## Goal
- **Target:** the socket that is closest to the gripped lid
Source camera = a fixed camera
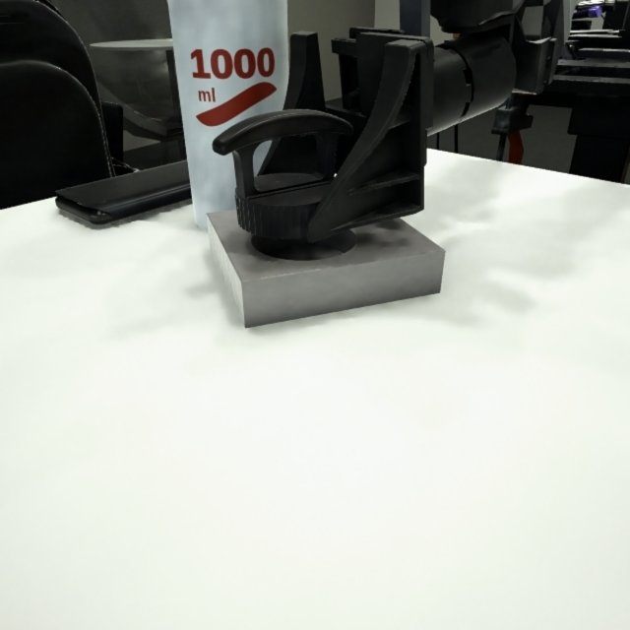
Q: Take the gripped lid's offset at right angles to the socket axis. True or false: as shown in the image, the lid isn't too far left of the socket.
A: False
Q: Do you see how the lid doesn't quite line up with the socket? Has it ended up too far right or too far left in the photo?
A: It's ended up too far left.
